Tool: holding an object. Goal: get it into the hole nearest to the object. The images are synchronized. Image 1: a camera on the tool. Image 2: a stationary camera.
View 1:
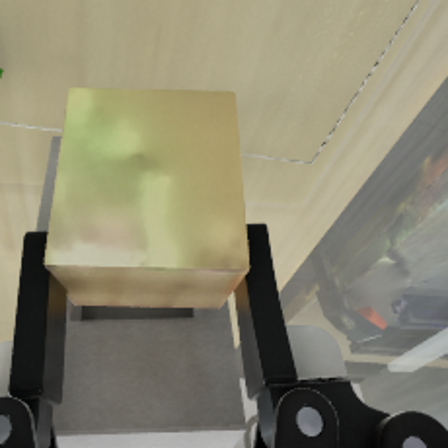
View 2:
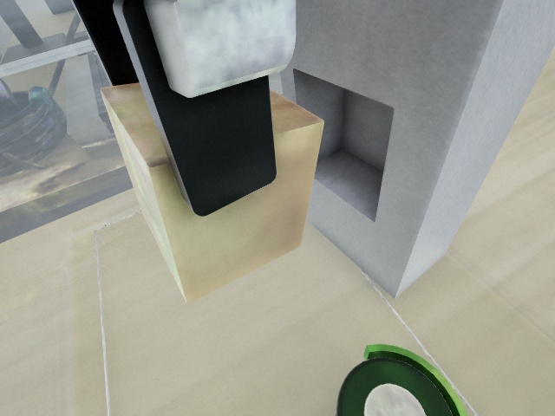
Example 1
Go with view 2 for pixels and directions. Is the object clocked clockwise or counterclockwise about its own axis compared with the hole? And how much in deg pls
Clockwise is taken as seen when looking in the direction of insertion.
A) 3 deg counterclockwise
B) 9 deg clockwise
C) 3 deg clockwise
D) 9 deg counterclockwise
C

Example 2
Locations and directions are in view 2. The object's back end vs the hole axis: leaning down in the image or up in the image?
Up

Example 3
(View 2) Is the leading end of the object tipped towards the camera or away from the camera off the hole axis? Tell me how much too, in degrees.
Away, 9 deg

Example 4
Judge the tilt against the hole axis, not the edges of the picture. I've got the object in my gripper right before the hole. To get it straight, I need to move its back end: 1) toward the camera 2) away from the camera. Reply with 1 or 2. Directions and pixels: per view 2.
2
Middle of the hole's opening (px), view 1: [136, 256]
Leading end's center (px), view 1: [149, 231]
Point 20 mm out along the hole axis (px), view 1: [134, 228]
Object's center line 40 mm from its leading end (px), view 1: [149, 179]
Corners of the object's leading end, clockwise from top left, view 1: [87, 165], [214, 168], [221, 309], [73, 305]
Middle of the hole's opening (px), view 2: [335, 148]
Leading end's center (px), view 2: [271, 160]
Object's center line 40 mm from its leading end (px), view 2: [165, 194]
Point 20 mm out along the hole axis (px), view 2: [297, 170]
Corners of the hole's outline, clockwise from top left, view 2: [292, 67], [394, 107], [374, 222], [303, 170]
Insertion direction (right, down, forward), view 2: [0.81, -0.50, 0.30]
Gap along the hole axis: 28 mm
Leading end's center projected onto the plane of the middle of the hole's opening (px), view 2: [326, 129]
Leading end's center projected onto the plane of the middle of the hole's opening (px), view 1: [149, 269]

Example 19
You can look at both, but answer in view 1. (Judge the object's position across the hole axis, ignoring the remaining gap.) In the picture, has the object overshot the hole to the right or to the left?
It has overshot to the right.

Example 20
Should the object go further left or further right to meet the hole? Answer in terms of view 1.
left

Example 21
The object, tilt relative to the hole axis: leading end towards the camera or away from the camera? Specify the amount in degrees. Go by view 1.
Away, 13 deg

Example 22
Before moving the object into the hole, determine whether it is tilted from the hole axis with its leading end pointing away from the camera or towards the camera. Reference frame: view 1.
Away
